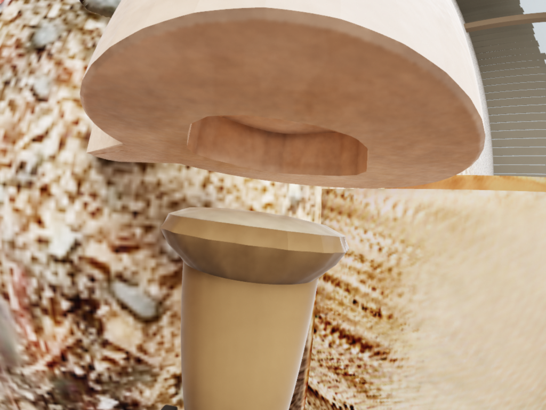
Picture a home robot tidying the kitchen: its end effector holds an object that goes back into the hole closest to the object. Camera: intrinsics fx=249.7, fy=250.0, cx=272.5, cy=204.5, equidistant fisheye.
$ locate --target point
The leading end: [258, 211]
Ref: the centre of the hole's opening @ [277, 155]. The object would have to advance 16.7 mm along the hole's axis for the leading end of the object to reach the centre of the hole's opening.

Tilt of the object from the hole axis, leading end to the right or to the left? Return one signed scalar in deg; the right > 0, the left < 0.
0
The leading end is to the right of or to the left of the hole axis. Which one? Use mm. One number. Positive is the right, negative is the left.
-3.2
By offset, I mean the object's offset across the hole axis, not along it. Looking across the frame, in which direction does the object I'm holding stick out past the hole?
To the left.
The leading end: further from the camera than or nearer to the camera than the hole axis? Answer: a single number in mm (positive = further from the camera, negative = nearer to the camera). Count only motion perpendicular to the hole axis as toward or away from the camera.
-4.2
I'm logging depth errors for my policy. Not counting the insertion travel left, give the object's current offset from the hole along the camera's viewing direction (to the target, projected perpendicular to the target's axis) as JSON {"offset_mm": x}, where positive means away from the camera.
{"offset_mm": -4.2}
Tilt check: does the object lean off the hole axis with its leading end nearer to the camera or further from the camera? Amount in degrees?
1° further
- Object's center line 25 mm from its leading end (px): [247, 302]
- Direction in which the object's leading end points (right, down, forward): [0.13, -0.99, 0.08]
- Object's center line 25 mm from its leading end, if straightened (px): [247, 301]
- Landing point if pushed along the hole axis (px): [266, 150]
